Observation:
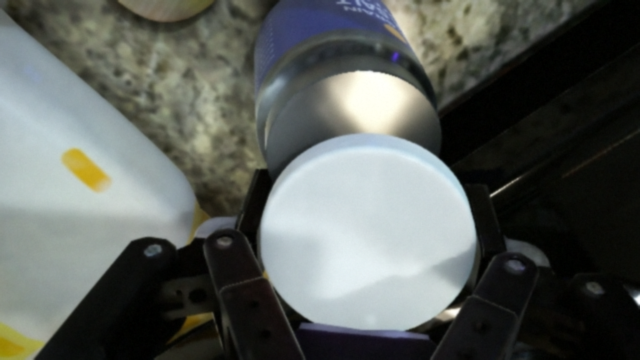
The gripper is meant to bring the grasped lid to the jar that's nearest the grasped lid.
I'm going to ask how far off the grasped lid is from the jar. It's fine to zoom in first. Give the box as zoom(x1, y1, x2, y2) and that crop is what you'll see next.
zoom(220, 0, 580, 360)
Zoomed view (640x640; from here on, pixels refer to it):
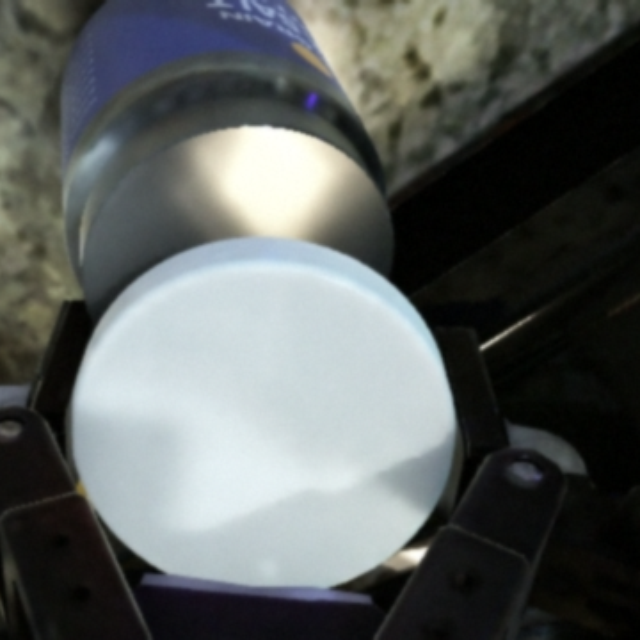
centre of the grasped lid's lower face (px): (260, 411)
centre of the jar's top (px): (241, 273)
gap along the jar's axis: 18 mm
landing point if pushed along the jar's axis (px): (242, 348)
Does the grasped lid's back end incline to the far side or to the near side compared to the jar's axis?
near side
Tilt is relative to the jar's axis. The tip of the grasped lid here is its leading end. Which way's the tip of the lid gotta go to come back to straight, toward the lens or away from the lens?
Toward
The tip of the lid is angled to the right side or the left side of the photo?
It is angled to the right side.
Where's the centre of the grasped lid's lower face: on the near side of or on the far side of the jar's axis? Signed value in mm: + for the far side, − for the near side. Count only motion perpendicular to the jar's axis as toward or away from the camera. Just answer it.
17
